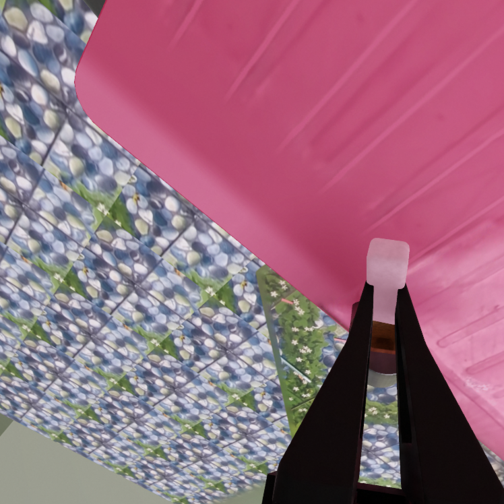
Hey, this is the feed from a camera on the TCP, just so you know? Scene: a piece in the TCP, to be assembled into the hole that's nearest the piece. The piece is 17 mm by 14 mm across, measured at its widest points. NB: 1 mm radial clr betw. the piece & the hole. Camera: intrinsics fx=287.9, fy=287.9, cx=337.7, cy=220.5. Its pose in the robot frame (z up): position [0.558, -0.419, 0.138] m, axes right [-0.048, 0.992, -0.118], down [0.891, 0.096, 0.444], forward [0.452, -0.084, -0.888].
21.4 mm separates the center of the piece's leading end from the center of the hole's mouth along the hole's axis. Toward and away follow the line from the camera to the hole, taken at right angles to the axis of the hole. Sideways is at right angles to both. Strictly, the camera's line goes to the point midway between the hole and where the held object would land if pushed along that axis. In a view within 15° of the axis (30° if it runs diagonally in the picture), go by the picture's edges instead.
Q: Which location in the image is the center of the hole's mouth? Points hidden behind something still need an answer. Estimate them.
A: (384, 334)
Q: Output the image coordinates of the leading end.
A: (383, 312)
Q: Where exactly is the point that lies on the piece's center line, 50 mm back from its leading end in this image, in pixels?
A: (388, 248)
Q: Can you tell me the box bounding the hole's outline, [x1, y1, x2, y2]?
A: [367, 319, 401, 351]
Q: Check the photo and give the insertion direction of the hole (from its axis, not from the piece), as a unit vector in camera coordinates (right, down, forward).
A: [0.00, 0.63, 0.77]
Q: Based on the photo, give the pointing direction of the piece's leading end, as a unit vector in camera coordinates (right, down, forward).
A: [0.06, 0.74, 0.67]
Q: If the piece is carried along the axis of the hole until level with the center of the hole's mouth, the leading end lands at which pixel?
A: (379, 326)
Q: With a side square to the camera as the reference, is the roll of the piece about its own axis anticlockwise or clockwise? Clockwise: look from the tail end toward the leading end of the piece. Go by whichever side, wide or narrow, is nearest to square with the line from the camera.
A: clockwise
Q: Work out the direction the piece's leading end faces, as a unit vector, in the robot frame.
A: [0.96, 0.08, -0.27]
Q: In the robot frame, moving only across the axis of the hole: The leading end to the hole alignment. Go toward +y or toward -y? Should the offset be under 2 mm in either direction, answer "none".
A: +y
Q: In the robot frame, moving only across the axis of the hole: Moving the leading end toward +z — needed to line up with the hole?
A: yes
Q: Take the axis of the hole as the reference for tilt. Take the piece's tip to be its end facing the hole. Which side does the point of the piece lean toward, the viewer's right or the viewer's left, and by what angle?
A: The viewer's right, 7°
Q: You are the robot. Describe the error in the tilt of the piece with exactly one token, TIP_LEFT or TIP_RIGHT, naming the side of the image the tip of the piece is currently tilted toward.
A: TIP_RIGHT
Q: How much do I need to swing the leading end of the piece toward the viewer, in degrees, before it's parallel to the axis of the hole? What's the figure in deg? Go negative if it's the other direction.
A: -6
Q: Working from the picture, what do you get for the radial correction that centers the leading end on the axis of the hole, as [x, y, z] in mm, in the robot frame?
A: [1.8, 3.3, 4.0]
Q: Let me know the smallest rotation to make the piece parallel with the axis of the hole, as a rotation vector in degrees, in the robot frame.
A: [-2, 8, -4]
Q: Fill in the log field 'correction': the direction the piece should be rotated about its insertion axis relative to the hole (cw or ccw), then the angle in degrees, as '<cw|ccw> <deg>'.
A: ccw 7
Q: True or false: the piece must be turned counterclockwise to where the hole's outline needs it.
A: True
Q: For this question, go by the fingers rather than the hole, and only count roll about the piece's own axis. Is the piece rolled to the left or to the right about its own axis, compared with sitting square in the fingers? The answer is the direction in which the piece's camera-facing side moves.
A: left
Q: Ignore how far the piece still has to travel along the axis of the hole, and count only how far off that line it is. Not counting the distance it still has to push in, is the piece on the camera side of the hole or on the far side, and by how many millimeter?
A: On the far side, 3.3 mm.
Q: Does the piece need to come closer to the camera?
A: Yes.
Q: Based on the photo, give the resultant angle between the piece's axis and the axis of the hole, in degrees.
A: 9 degrees
